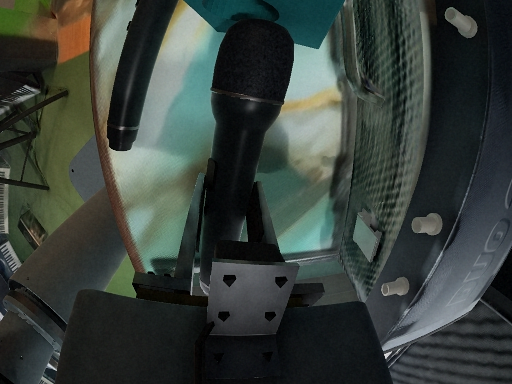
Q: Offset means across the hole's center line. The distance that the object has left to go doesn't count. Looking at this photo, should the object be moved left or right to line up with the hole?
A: It should be moved left.
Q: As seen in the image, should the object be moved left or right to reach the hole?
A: Left
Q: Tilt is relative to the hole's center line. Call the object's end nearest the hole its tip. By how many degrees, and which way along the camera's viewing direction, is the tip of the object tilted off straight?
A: 5.2° toward the camera
